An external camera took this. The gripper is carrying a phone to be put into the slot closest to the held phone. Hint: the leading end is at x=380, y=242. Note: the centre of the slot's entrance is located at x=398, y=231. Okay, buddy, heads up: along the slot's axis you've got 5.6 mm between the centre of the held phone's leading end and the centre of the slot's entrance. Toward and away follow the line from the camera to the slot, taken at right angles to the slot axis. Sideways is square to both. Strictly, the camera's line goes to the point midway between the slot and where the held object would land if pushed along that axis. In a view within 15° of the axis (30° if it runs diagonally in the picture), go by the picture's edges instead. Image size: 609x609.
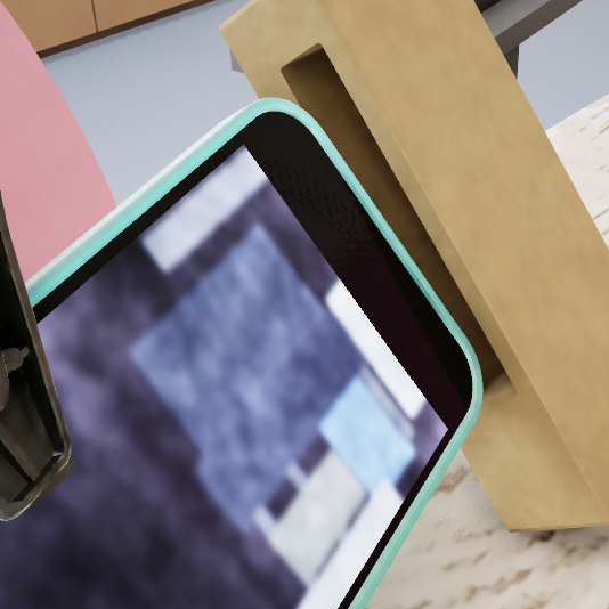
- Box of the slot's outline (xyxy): [278, 41, 518, 404]
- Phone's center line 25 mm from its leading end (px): x=321, y=313
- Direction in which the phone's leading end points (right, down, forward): [0.46, -0.54, 0.70]
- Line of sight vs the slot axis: 47°
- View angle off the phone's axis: 44°
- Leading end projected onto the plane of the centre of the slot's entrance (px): x=397, y=231
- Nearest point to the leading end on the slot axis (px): x=382, y=243
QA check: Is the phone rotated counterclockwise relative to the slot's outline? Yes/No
No
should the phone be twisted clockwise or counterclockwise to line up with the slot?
counterclockwise
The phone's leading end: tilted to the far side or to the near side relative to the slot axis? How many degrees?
5° to the far side
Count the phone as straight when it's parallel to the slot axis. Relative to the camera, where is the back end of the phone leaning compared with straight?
Toward the camera
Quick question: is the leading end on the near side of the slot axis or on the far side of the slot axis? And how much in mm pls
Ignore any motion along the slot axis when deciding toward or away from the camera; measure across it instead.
0.2 mm to the far side
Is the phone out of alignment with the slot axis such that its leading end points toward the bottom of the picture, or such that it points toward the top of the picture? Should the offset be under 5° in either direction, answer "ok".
Up
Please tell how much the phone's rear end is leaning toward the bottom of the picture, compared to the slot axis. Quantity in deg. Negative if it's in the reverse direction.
10
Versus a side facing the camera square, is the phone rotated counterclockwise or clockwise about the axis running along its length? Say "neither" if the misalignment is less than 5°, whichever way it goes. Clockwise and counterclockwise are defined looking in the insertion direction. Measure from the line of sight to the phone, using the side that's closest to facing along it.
Clockwise
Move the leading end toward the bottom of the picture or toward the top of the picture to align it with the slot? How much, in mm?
0.2 mm down
